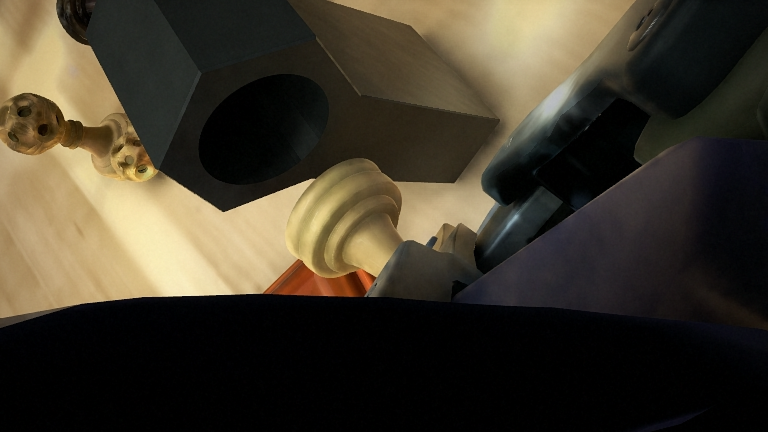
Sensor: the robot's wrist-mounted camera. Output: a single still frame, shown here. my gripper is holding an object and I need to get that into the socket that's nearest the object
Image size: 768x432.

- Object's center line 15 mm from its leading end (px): (375, 246)
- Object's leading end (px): (333, 209)
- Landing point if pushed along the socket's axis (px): (305, 167)
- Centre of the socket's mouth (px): (266, 132)
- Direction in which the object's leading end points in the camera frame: [-0.66, -0.57, 0.49]
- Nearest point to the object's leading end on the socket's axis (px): (296, 176)
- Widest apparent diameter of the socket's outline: 142 px
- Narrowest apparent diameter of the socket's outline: 95 px
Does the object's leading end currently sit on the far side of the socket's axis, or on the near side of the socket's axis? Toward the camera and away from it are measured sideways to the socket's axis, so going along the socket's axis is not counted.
Far side
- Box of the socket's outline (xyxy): [198, 73, 328, 184]
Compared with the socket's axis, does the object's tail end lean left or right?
Right
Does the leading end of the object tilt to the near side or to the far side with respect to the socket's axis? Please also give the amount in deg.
Far side, 1°
